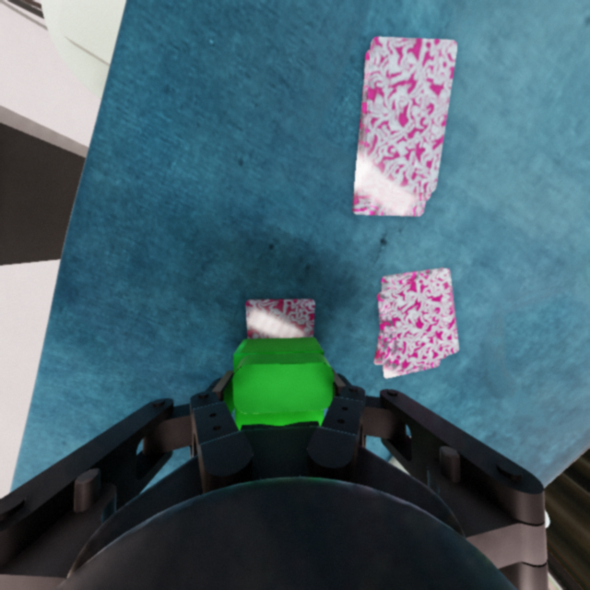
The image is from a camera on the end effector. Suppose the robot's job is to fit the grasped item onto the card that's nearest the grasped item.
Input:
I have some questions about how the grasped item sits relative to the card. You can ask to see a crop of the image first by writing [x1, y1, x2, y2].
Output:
[170, 250, 430, 510]
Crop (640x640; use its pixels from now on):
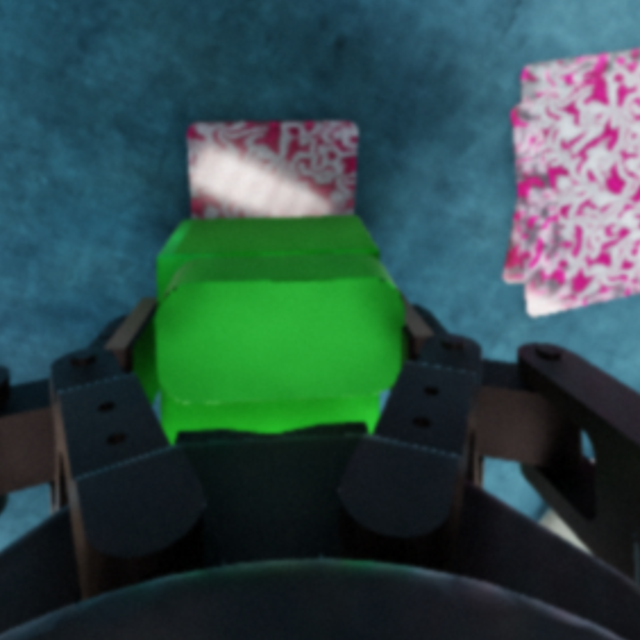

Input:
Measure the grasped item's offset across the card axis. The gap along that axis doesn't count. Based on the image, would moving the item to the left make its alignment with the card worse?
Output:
Yes

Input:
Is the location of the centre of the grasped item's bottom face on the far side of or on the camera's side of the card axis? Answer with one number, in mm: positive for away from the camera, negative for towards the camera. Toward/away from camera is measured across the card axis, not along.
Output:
20.4

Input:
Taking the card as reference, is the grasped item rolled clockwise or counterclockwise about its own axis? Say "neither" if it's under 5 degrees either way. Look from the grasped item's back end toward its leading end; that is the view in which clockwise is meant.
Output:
neither

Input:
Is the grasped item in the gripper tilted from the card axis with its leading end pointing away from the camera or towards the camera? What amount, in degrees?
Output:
13 degrees away

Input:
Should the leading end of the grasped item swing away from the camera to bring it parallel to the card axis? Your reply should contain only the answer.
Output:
no

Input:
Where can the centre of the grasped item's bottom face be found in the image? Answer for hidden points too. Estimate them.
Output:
(272, 305)

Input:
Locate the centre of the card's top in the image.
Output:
(274, 238)

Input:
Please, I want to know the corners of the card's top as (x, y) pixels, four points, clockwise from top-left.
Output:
(185, 121), (359, 120), (348, 337), (197, 343)

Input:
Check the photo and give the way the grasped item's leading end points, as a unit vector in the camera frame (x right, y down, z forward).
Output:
[-0.07, -0.06, 1.00]

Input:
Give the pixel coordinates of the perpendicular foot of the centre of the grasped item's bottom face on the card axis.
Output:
(274, 253)

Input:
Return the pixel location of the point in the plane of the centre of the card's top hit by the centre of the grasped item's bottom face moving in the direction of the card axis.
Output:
(271, 287)

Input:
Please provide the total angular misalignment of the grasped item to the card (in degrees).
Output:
13
